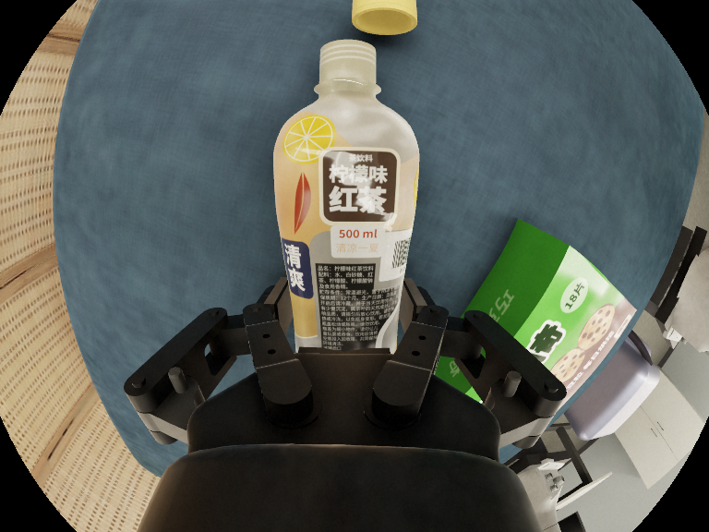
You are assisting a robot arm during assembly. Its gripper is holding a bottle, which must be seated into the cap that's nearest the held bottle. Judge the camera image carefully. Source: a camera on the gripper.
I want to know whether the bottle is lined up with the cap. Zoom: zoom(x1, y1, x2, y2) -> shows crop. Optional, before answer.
zoom(160, 0, 490, 330)
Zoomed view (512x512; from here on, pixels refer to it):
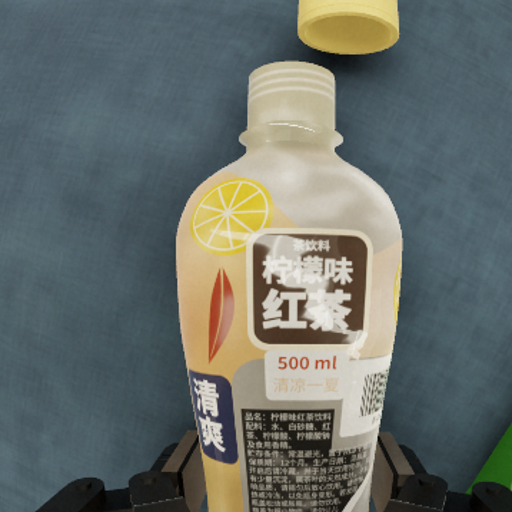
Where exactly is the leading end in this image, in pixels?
(291, 79)
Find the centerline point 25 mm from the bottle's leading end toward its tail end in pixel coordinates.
(290, 152)
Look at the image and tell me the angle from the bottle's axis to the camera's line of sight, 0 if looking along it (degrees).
64
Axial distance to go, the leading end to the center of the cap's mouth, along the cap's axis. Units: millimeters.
16.8 mm
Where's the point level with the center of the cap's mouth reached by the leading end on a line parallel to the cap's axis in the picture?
(292, 35)
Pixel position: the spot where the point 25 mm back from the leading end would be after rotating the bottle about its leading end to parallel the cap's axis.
(290, 153)
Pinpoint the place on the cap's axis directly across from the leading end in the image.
(348, 79)
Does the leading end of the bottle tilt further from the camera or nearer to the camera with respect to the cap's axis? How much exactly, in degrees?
4° further
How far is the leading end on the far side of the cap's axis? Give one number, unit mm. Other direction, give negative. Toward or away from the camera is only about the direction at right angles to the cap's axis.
1.1
